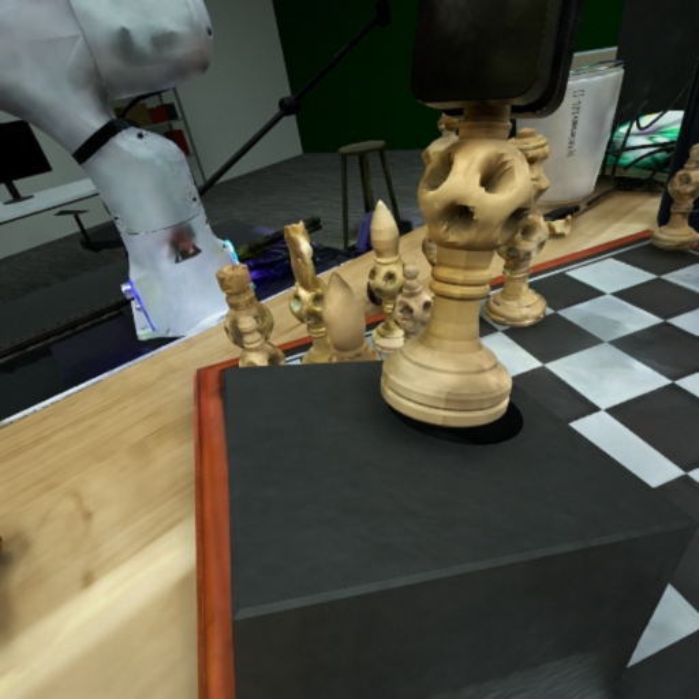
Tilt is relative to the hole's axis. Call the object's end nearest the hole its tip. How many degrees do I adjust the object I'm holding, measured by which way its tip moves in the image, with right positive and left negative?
-2.1°
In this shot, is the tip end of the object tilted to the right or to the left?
It's tilted to the right.
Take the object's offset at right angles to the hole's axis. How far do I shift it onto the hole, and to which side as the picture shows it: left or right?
2.9 mm to the right
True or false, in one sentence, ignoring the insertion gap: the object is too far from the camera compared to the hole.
False, it is not too far from the camera.
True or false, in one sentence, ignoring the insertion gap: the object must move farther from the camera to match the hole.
True, it must move farther from the camera.
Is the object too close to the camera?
Yes.
